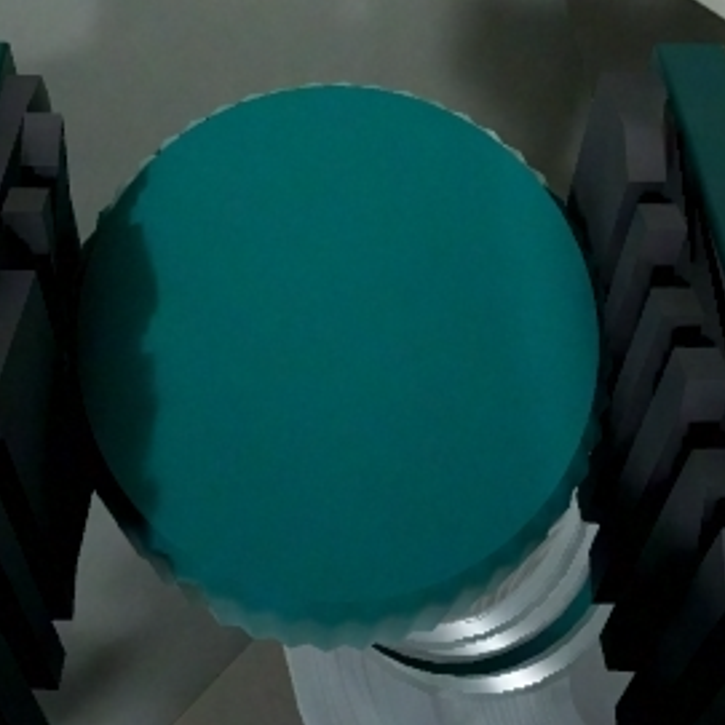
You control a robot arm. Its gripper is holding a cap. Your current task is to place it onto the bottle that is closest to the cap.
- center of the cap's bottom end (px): [333, 371]
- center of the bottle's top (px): [423, 457]
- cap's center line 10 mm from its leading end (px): [337, 322]
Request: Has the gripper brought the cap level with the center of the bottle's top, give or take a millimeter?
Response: no
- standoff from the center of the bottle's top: 25.0 mm
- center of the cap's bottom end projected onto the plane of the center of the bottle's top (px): [427, 457]
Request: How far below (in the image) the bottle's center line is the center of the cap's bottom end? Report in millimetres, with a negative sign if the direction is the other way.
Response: +0.1
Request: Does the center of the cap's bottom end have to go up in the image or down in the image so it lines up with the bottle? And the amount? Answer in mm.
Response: up, 0.1 mm
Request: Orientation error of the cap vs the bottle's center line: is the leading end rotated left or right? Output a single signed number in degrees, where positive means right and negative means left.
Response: -19
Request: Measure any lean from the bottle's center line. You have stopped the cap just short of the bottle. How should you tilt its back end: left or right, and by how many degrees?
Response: Left, 19°
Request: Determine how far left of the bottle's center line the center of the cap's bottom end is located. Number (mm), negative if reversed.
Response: -0.4
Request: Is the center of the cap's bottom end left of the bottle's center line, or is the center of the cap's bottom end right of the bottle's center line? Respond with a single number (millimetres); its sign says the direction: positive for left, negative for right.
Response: -0.4
